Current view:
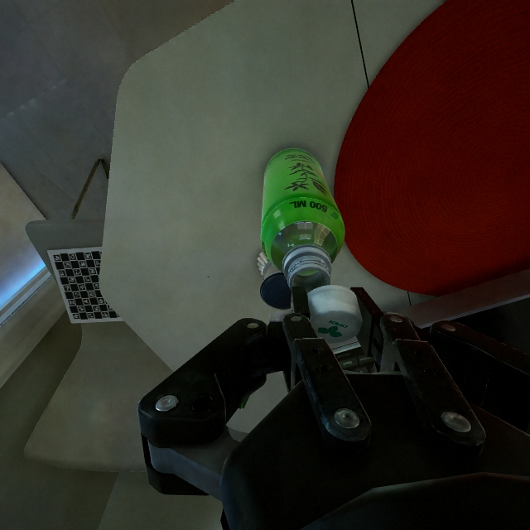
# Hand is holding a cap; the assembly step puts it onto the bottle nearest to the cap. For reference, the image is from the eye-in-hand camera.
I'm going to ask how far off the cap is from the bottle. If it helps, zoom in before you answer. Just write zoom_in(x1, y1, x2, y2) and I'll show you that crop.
zoom_in(260, 220, 400, 360)
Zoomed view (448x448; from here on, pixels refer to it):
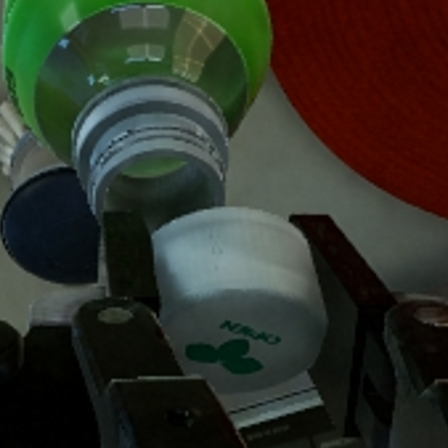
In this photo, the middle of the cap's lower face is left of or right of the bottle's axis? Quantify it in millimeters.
Right, 8.7 mm
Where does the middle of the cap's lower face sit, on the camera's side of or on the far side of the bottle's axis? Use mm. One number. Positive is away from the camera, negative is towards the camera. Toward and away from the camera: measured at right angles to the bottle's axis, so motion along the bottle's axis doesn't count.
-1.7
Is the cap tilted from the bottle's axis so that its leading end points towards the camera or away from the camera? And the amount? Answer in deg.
Towards, 7.8°
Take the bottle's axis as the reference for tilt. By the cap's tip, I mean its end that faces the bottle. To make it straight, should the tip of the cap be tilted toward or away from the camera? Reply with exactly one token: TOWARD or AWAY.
AWAY
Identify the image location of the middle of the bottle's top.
(159,202)
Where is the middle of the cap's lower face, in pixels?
(220,262)
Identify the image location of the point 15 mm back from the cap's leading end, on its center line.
(233,335)
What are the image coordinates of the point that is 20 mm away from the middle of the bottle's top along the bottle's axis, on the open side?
(170,273)
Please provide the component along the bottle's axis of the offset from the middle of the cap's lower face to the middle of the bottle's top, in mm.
21.2 mm
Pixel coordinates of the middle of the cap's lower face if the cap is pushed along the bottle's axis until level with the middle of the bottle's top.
(203,187)
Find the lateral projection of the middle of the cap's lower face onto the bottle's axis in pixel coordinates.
(171,278)
